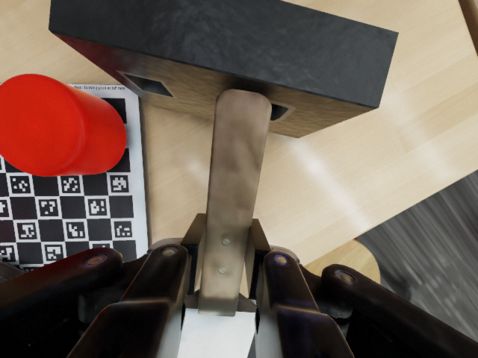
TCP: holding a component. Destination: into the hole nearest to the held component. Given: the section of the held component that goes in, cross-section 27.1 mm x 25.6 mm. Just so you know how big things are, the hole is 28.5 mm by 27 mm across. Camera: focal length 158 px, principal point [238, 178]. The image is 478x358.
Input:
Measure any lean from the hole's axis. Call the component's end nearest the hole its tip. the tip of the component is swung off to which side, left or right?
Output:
left
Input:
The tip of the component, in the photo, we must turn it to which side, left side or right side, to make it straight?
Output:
right
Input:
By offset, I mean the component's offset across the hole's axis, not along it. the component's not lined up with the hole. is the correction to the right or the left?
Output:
to the right
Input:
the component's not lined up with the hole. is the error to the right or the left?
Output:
to the left
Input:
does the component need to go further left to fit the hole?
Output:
no
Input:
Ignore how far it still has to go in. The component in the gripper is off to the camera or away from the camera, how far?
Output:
To the camera, 14.8 mm.
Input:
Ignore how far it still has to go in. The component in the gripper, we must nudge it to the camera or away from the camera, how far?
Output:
Away from the camera, 14.8 mm.
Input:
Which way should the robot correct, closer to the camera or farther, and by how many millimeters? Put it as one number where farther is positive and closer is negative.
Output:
+14.8 mm
